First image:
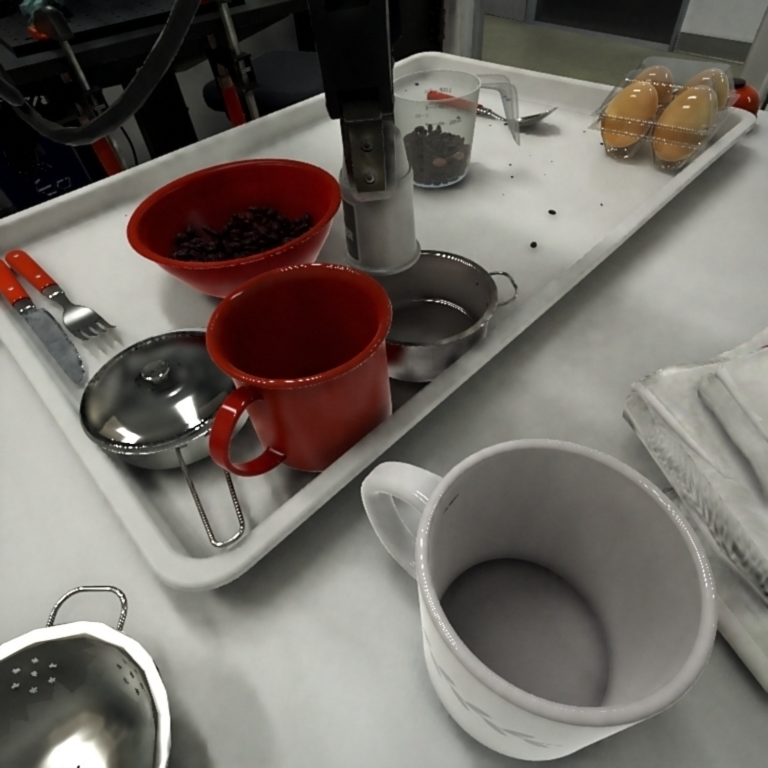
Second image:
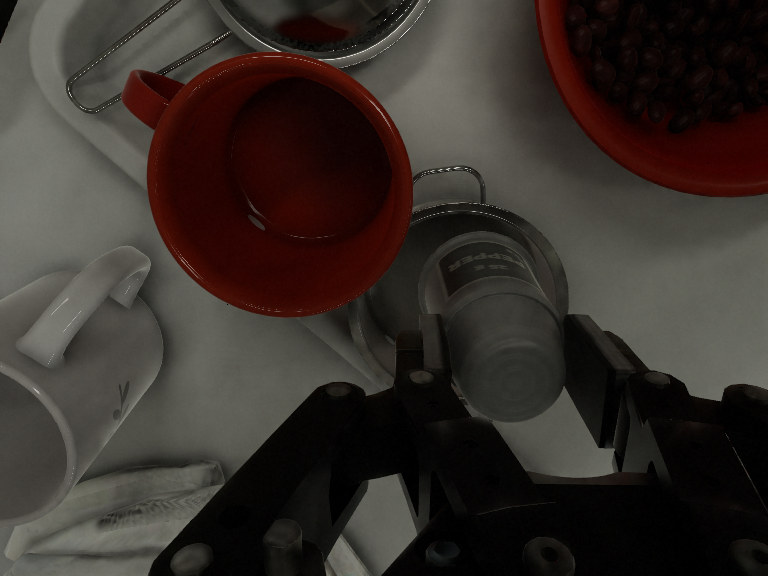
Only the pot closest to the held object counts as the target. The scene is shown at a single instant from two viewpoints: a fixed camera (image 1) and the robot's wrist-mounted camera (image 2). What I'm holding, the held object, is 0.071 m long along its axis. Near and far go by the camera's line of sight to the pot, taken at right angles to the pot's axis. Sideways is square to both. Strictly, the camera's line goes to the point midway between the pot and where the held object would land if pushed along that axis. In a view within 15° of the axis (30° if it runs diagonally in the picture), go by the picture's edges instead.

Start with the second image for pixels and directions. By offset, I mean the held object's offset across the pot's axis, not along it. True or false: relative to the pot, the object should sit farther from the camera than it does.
True
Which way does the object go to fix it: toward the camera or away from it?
Away from the camera, 18.7 mm.
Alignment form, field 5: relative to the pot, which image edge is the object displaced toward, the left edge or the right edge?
Right edge
